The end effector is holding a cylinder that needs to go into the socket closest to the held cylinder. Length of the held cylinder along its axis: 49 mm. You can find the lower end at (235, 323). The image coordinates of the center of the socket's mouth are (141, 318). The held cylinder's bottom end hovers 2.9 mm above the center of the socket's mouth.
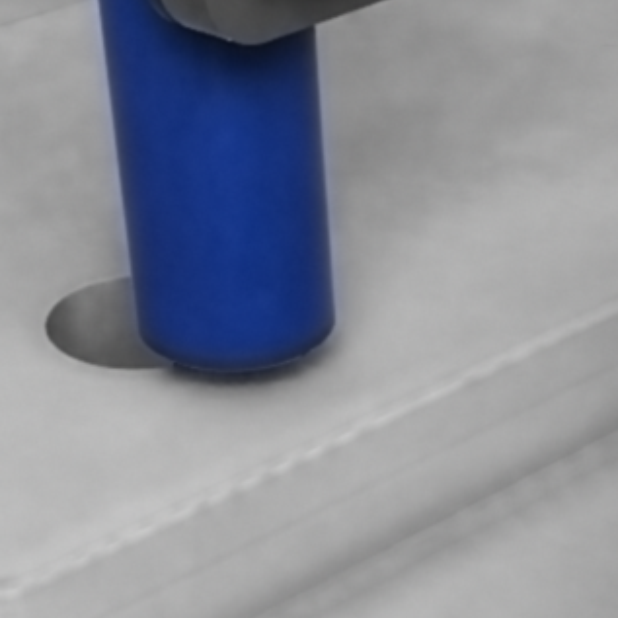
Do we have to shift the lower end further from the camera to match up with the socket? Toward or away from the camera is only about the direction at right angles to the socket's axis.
Yes
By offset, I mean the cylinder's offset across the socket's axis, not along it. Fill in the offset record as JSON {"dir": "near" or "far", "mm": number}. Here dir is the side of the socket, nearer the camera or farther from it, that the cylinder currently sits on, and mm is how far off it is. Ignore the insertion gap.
{"dir": "near", "mm": 7}
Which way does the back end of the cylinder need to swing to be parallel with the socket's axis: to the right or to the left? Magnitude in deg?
Right, 1.7°
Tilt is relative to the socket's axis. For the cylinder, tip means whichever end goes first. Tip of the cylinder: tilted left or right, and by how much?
Right by 1.7°
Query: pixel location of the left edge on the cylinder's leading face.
(137, 330)
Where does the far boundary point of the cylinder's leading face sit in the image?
(229, 277)
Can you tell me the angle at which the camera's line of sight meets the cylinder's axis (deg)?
60.1°
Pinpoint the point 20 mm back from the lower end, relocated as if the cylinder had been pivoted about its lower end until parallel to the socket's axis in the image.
(221, 101)
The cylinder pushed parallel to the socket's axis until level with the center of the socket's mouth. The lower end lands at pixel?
(237, 353)
